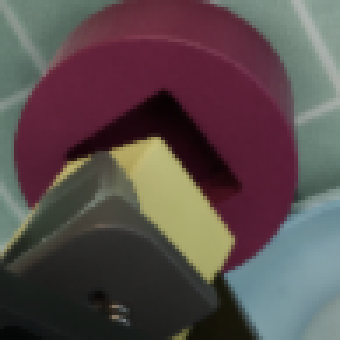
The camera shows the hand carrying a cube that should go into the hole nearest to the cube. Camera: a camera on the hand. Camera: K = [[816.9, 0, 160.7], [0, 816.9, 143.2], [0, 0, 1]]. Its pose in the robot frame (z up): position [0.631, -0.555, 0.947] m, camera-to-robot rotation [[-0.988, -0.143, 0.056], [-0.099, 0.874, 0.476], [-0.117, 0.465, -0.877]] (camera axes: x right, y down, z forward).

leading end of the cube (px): (149, 202)
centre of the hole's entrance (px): (153, 171)
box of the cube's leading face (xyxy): [65, 135, 238, 258]
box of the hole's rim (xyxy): [61, 86, 246, 247]
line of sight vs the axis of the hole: 31°
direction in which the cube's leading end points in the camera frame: [0.44, -0.63, 0.64]
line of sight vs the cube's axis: 54°
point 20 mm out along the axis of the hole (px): (143, 210)
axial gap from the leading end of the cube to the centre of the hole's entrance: 22.7 mm
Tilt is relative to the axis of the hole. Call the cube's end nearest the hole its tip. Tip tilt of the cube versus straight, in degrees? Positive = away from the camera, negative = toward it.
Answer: -19°
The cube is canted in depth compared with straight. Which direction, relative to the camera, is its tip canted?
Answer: Toward the camera
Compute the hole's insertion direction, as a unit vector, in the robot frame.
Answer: [0.00, 0.00, -1.00]
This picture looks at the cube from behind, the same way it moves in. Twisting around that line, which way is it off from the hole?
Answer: Clockwise.
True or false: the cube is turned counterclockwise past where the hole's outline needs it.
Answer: False
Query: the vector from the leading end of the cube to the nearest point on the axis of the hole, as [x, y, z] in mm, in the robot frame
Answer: [1.5, 4.3, 0.0]
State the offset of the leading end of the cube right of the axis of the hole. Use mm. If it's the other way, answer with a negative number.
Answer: +1.0
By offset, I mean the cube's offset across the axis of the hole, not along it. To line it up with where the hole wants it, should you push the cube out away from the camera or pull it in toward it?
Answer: Push out
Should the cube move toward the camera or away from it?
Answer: away
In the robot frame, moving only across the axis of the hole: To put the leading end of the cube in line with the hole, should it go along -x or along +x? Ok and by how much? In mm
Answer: +x, 1.5 mm
